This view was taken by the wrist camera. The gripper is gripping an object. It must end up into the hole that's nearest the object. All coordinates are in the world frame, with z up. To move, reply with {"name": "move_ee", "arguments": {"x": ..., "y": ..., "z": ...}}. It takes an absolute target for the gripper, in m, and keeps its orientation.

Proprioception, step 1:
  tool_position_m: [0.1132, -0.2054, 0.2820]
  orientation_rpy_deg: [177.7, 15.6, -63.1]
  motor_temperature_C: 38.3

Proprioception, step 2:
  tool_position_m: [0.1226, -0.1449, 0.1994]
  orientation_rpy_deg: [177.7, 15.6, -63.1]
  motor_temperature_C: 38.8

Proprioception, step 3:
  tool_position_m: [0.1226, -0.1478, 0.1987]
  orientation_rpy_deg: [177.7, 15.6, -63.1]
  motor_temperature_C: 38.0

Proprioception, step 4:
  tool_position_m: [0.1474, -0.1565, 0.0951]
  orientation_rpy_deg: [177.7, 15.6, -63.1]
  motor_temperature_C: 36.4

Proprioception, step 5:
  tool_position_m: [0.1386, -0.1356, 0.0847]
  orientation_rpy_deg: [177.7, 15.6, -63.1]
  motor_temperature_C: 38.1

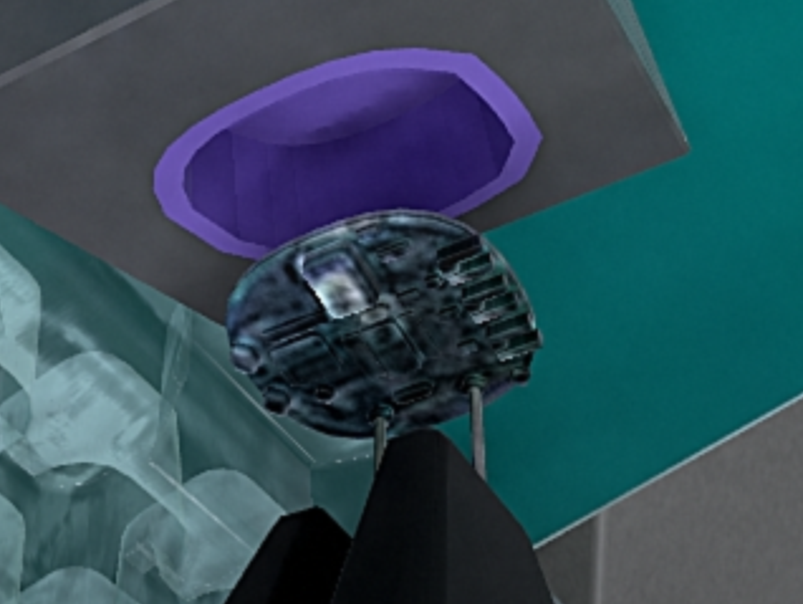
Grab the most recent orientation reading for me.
[177.7, 15.6, -63.1]
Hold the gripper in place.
{"name": "move_ee", "arguments": {"x": 0.1386, "y": -0.1356, "z": 0.0847}}
